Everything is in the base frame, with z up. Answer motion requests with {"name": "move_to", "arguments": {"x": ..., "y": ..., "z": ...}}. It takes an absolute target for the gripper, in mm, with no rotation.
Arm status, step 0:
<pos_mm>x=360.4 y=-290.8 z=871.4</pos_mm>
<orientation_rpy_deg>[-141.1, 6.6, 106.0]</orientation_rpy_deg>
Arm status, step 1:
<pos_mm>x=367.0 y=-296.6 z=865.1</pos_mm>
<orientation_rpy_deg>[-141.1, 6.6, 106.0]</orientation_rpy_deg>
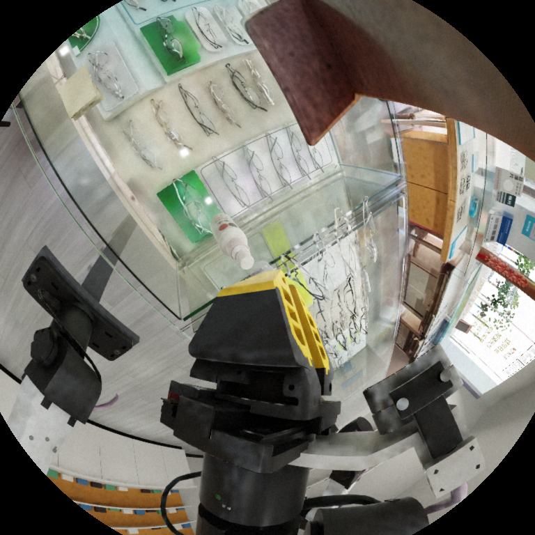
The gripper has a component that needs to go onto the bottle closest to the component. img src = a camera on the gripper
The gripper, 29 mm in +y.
{"name": "move_to", "arguments": {"x": 367.0, "y": -267.6, "z": 865.1}}
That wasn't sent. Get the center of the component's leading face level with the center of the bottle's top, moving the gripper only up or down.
{"name": "move_to", "arguments": {"x": 367.0, "y": -296.6, "z": 847.0}}
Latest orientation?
[-141.1, 6.6, 106.0]
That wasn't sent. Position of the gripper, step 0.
x=360.4 y=-290.8 z=871.4
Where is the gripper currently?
x=367.0 y=-296.6 z=865.1
